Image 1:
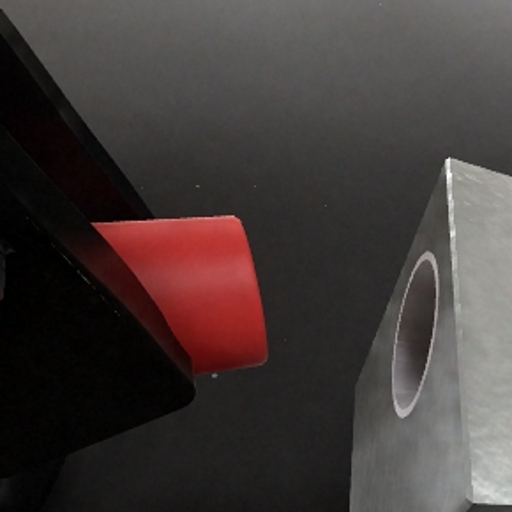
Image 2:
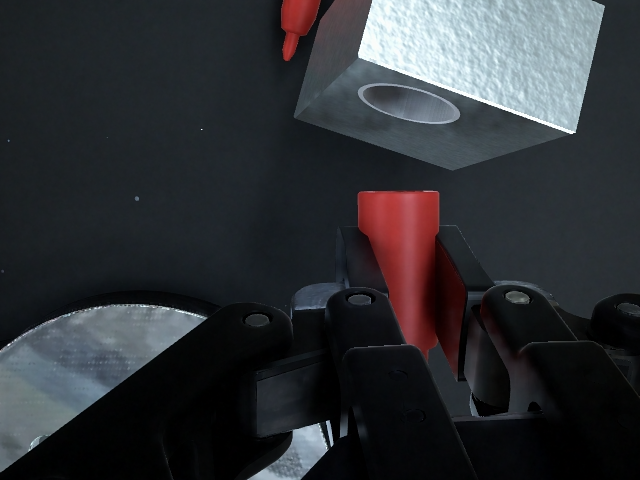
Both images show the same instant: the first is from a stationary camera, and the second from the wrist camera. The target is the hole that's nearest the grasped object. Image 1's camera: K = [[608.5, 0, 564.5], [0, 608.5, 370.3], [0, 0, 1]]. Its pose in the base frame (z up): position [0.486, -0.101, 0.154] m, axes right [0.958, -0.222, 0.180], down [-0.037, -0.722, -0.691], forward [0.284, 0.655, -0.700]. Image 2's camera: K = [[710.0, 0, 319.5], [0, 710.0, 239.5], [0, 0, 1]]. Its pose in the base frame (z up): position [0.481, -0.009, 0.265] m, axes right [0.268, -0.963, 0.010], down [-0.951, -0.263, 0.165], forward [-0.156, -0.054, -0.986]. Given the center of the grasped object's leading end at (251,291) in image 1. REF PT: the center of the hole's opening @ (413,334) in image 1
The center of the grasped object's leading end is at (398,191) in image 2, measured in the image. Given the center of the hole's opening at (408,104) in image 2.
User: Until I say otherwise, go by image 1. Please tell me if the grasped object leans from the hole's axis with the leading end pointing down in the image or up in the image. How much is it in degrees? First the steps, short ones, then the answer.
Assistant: Leading end at (251,291)
10 mm back along its center line: (160,301)
If it were straight, that would be at (160,275)
The difference has a component of 25.6 px down in the image
At about 8.21 px/mm, that's 25.6 / 8.21 = 3.1 mm
Its rear end leans asin(3.1 / 10) = 18° that way, so its leading end points up in the image
Answer: up, 18 degrees
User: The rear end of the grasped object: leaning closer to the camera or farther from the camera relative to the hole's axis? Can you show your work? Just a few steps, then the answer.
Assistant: If it were straight, the grasped object would be seen about 91° from end-on
It's seen about 85° from end-on
Its rear end leans 91 - 85 = 6° closer to the camera, so its leading end points farther from the camera
Answer: closer
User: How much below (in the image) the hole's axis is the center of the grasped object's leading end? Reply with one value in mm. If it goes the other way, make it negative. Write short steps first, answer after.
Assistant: Leading end at (251,291), hole at (413,334)
Gap along the axis ≈ 22.5 mm
Pushed straight in, it lands at (422,322)
Its miss has a component of 13.5 px up in the image
Scale that way ≈ 6.67 px/mm
Offset = 13.5 / 6.67 = 2.0 mm
Answer: -2.0
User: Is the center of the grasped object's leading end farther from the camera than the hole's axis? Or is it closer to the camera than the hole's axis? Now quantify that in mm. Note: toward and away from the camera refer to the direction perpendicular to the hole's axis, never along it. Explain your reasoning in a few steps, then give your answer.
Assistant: Image 1: leading end at (251,291), hole at (413,334)
Image 2: leading end at (398,191), hole at (408,104)
Let g be the gap along the axis, d the offset away from image 1's camera, and s the offset downward in image 1
s ≈ -2.0 mm
In image 1 it looks 20.9 mm out along the axis: 0.98 g + 0.22 d = 20.9
In image 2 it looks 2.8 mm across the axis (right is positive): -0.83 d + 0.55 s = 2.8
Solving: g = 22.4 mm, d = -4.7 mm
Answer: closer, 4.7 mm
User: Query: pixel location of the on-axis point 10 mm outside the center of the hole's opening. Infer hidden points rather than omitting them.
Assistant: (345,322)
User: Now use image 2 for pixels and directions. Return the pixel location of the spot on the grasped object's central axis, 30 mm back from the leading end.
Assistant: (398,316)
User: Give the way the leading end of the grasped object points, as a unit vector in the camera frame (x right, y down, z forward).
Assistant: [-0.01, -1.00, -0.09]
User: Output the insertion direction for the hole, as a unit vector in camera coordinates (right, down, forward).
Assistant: [0.26, -0.96, 0.10]
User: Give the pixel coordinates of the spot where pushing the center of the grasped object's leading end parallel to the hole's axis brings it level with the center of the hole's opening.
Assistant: (421,101)
